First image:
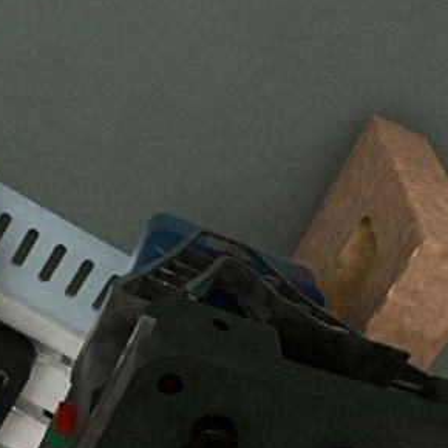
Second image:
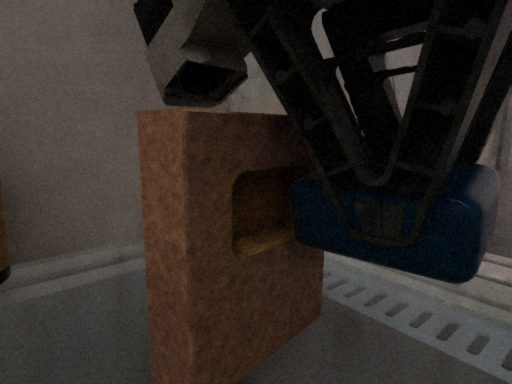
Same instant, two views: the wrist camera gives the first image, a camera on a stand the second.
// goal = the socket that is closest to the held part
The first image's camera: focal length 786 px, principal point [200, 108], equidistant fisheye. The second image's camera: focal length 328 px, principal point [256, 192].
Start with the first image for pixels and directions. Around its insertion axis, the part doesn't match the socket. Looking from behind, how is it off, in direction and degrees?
Counter-clockwise by 9.3°
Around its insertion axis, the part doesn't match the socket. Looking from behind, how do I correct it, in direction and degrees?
Clockwise by 9.3°
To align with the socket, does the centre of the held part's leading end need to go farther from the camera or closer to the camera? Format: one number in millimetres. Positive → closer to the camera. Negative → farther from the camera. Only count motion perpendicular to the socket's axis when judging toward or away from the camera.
8.4
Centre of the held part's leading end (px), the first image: [297, 339]
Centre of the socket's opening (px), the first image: [337, 290]
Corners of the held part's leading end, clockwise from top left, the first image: [318, 273], [331, 303], [275, 405], [267, 370]
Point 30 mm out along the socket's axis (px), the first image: [233, 249]
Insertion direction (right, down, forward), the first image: [0.92, 0.39, 0.08]
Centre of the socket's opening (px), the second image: [276, 207]
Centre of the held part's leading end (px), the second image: [315, 197]
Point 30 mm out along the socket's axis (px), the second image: [371, 226]
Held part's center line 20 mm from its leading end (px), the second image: [371, 205]
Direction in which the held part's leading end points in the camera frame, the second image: [-0.75, -0.11, 0.66]
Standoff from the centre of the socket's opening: 2.7 mm
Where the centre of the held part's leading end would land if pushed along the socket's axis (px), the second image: [308, 196]
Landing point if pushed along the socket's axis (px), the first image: [306, 342]
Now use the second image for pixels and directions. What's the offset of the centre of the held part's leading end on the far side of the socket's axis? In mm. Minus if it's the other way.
17.3
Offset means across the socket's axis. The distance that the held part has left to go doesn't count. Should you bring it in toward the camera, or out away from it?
In toward the camera
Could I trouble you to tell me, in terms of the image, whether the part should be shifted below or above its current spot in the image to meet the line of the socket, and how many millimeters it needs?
Below, 5.4 mm
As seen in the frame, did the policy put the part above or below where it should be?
Above
